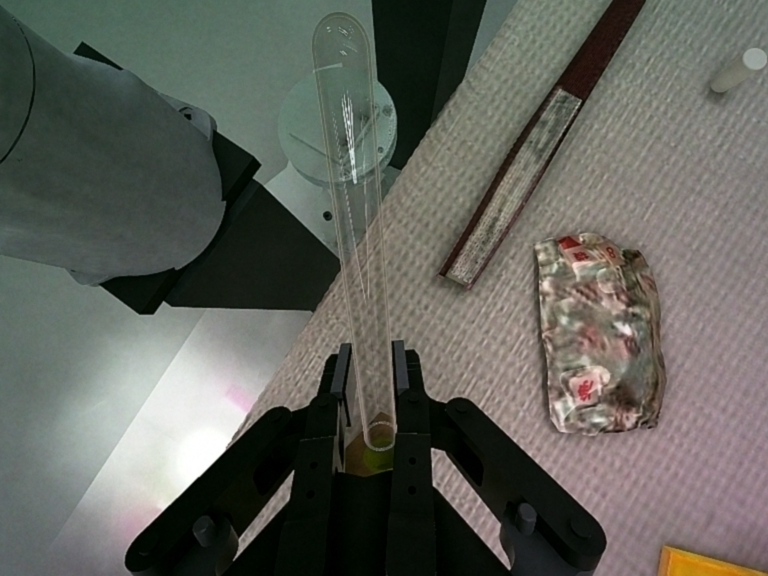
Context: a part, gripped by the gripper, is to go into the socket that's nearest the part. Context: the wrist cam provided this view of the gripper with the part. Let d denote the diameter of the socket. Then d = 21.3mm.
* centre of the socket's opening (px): (384, 454)
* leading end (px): (381, 436)
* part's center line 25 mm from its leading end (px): (377, 405)
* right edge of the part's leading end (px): (397, 433)
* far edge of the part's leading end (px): (379, 422)
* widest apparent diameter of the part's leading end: 34 px
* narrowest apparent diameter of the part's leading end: 29 px
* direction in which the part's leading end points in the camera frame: [0.07, 0.89, 0.45]
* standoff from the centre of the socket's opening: 17.9 mm
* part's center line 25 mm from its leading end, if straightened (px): (377, 403)
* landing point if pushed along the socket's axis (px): (383, 457)
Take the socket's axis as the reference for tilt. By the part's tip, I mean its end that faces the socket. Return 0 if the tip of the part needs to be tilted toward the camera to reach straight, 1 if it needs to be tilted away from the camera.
0
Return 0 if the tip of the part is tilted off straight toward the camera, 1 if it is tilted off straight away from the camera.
1
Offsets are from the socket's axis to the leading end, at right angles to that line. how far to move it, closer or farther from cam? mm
farther, 1.9 mm
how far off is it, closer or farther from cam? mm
closer, 1.9 mm
